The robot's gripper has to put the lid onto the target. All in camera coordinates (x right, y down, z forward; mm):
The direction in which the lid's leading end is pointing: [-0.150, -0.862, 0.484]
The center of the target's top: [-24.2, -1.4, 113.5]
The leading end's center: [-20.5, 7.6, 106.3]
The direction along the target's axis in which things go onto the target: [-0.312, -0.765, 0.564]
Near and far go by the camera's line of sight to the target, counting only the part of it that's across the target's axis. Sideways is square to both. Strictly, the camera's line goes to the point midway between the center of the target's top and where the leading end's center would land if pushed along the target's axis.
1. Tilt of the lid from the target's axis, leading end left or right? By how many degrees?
Right, 9.3 degrees
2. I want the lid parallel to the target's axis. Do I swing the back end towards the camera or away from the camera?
Towards
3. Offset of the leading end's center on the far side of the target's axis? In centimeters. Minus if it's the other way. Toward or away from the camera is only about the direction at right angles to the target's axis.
-0.05
